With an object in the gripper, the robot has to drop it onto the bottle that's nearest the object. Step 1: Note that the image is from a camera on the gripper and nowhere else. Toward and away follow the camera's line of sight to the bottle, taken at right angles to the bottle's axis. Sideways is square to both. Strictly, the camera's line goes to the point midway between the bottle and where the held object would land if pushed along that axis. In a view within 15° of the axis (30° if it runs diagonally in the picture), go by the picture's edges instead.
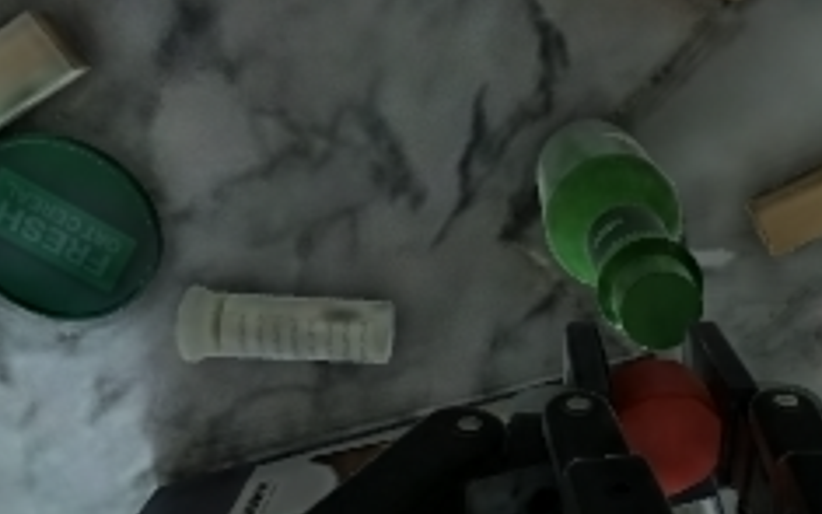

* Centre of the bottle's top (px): (661, 312)
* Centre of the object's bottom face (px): (652, 407)
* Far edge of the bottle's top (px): (676, 347)
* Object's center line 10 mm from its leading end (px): (661, 433)
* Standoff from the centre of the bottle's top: 27.6 mm
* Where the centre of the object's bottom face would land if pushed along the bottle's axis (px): (632, 351)
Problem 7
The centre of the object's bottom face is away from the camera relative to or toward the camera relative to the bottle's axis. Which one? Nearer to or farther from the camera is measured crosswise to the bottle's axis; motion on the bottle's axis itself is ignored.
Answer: Away
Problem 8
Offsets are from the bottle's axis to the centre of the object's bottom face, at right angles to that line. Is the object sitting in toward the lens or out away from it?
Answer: out
